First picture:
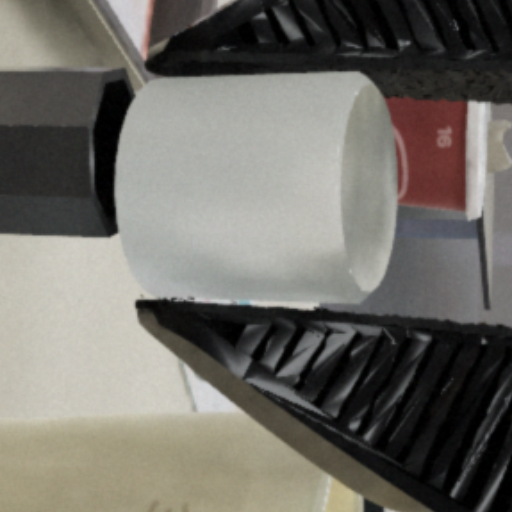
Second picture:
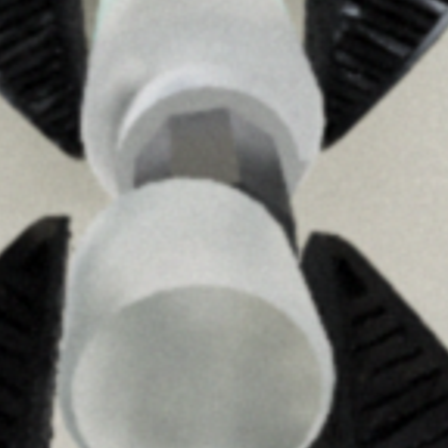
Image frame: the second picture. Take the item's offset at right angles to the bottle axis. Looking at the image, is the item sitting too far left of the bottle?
Yes

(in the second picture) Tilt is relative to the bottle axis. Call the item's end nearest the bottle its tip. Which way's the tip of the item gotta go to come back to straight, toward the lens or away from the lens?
Toward

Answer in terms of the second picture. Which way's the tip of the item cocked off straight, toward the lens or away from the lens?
Away

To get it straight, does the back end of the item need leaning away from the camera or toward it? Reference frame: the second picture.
Away from the camera

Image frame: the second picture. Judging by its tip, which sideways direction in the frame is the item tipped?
Left
